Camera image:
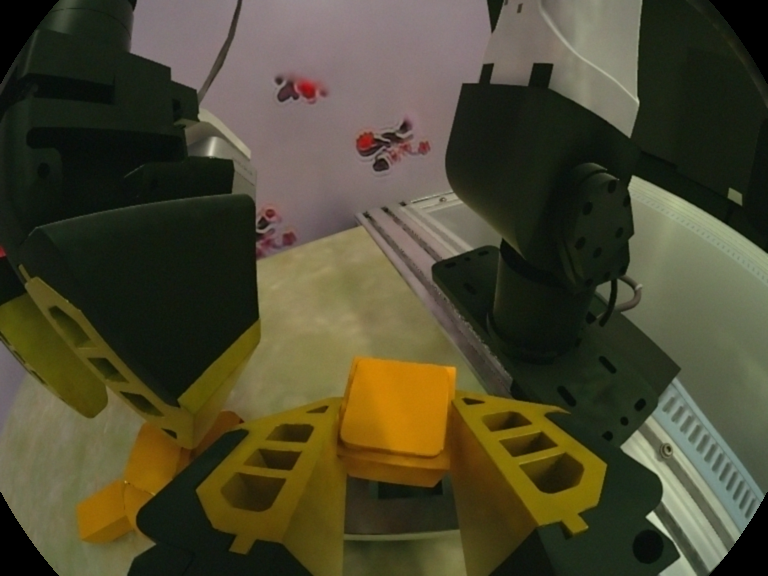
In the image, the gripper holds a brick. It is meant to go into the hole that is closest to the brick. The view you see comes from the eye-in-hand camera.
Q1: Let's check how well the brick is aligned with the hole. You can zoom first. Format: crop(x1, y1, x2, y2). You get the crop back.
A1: crop(310, 330, 540, 560)
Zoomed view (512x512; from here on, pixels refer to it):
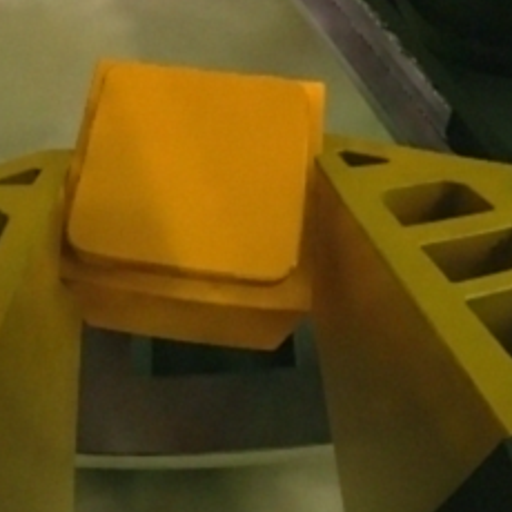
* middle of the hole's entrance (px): [212, 298]
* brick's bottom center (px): [194, 255]
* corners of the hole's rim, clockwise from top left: [133, 232], [285, 220], [300, 365], [130, 376]
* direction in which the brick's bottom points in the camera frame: [0.04, 0.71, 0.71]
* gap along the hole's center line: 20.2 mm
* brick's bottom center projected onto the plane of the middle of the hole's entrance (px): [206, 289]
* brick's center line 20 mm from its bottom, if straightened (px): [179, 208]
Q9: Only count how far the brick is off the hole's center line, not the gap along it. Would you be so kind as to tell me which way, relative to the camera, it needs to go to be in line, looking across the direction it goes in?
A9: Toward the camera
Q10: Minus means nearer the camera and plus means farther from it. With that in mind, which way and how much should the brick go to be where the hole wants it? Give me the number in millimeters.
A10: -2.1 mm
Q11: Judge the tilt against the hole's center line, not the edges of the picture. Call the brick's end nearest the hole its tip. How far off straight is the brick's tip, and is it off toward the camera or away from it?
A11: 8°, away from the camera
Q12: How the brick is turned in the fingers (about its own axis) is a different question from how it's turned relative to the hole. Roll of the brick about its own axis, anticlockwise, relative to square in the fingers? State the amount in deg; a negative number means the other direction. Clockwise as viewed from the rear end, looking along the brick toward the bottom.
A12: -11
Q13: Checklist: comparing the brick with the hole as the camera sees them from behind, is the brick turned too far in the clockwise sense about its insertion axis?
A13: Yes
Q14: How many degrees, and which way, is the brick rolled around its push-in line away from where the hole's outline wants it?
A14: 10° clockwise.
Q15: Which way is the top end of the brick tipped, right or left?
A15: It's tipped right.
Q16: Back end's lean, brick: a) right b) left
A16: a
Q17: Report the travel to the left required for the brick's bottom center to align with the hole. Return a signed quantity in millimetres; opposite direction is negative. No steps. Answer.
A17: -0.6
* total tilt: 9 degrees
